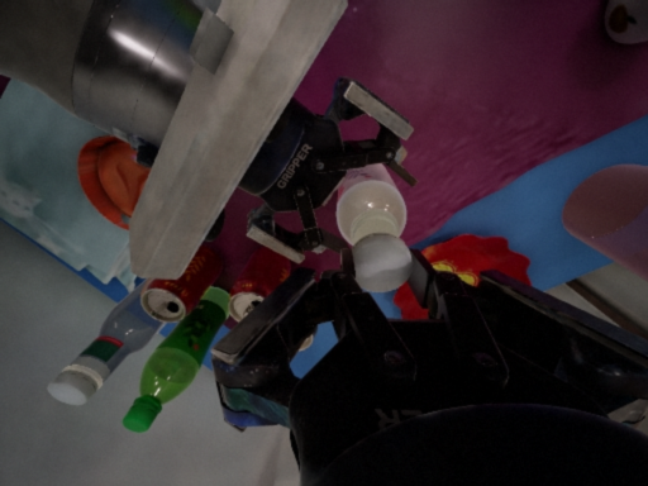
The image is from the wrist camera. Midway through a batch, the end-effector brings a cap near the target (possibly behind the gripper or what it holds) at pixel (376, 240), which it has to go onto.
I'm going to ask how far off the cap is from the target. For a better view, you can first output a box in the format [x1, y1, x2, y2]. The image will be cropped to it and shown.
[300, 160, 440, 300]
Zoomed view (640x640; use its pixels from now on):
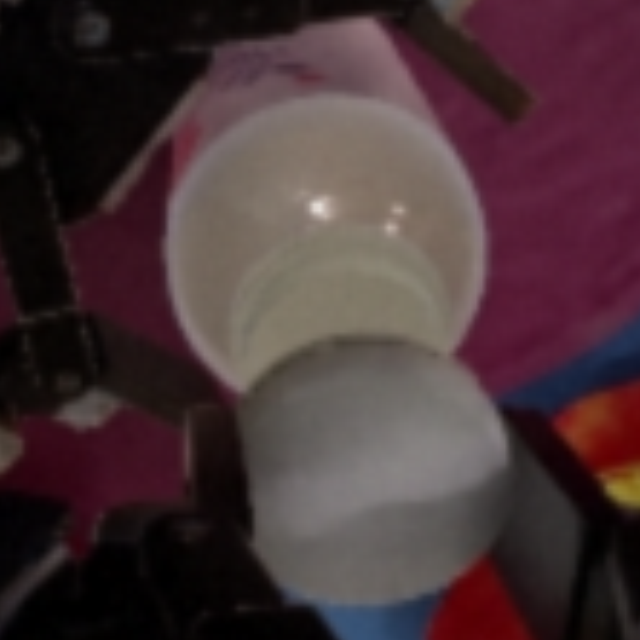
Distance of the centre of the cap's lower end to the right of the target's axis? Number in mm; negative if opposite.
-1.5
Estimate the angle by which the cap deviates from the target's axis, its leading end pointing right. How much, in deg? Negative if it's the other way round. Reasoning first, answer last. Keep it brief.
Leading end at (358, 452)
10 mm back along its center line: (367, 491)
If it were straight, that would be at (368, 491)
The difference has a component of 0.5 px left
At about 7.4 px/mm, that's 0.5 / 7.4 = 0.1 mm
Its rear end leans asin(0.1 / 10) = 1° that way, so its leading end points right
Final answer: 1
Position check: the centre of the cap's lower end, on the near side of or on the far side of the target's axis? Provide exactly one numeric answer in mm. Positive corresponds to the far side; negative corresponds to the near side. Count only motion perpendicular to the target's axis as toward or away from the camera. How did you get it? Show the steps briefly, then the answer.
Leading end at (358, 452), target at (346, 368)
Gap along the axis ≈ 31.8 mm
Pushed straight on, it lands at (333, 354)
Its miss has a component of 16.6 px to the near side
Scale that way ≈ 5.2 px/mm
Offset = 16.6 / 5.2 = 3.2 mm
Final answer: -3.2
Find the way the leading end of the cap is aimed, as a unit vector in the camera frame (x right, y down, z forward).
[0.06, -0.47, 0.88]
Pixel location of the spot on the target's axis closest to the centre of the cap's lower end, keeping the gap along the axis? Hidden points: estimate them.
(373, 468)
